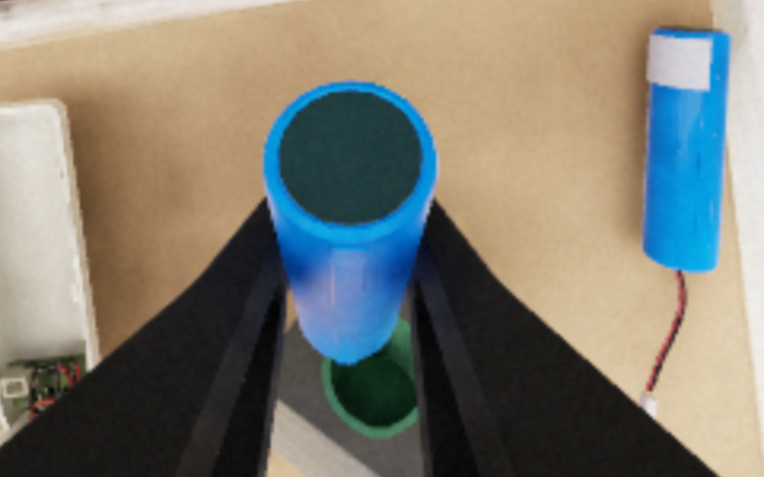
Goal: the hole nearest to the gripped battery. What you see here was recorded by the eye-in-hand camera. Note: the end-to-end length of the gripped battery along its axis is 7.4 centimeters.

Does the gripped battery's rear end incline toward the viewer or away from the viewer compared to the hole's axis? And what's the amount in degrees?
13° toward

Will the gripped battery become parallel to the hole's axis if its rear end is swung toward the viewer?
No
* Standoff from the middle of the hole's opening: 26.7 mm

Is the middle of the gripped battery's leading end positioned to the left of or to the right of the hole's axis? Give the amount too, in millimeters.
7.7 mm left
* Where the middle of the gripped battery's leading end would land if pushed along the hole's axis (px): [347, 359]
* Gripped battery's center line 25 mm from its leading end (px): [348, 271]
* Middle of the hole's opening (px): [378, 370]

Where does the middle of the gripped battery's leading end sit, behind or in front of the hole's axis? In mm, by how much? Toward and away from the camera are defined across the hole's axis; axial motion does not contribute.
1.9 mm behind

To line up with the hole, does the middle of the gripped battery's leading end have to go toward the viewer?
Yes
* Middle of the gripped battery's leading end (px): [348, 305]
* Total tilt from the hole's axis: 13°
